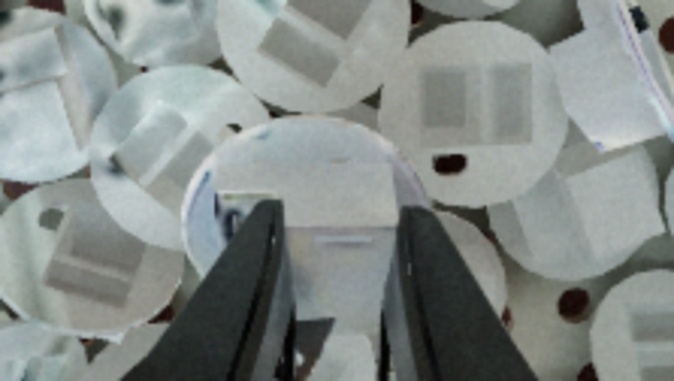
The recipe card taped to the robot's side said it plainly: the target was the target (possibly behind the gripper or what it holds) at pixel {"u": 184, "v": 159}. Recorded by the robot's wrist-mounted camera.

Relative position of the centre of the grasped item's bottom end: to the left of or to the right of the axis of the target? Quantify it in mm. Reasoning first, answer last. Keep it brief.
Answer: Leading end at (305, 216), target at (184, 159)
Gap along the axis ≈ 31.0 mm
Pushed straight on, it lands at (300, 156)
Its miss has a component of 113.9 px right
Scale that way ≈ 5.72 px/mm
Offset = 113.9 / 5.72 = 19.9 mm
Answer: 19.9 mm right
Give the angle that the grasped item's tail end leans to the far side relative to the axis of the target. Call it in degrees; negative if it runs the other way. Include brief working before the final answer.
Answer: Leading end at (305, 216)
20 mm back along its center line: (308, 320)
If it were straight, that would be at (310, 276)
The difference has a component of 46.4 px to the far side
At about 8.35 px/mm, that's 46.4 / 8.35 = 5.6 mm
Its tail end leans asin(5.6 / 20) = 16° that way, so its leading end points to the near side
Answer: 16
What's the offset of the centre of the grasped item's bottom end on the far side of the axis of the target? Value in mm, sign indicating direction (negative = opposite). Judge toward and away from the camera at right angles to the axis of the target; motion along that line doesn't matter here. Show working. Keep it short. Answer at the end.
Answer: Leading end at (305, 216), target at (184, 159)
Gap along the axis ≈ 31.0 mm
Pushed straight on, it lands at (300, 156)
Its miss has a component of 23.0 px to the near side
Scale that way ≈ 5.55 px/mm
Offset = 23.0 / 5.55 = 4.1 mm
Answer: -4.1
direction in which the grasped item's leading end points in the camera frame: [-0.01, -0.42, 0.91]
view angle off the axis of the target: 17°
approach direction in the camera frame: [-0.02, -0.14, 0.99]
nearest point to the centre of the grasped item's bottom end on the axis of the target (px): (157, 220)
